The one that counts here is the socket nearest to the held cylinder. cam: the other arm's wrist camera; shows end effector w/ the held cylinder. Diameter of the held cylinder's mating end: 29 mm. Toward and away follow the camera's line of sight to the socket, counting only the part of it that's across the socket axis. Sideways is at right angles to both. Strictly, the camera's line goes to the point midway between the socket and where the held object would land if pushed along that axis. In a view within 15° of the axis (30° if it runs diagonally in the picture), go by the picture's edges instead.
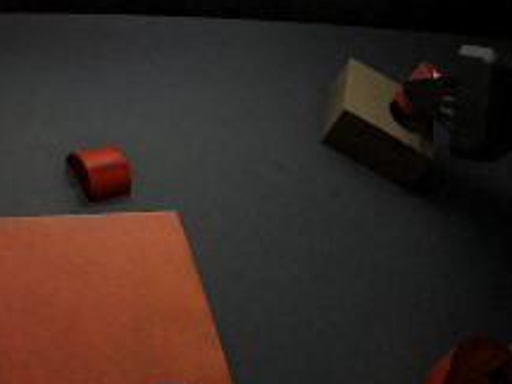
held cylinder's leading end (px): (409, 108)
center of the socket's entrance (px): (407, 116)
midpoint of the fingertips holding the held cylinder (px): (412, 90)
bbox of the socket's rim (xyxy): [388, 99, 424, 133]
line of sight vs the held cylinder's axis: 72°
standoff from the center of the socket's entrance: 5.3 mm
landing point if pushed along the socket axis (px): (405, 113)
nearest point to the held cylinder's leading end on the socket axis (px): (410, 111)
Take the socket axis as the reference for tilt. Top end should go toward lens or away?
toward
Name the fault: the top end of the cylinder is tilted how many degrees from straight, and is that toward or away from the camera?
14 degrees away from the camera
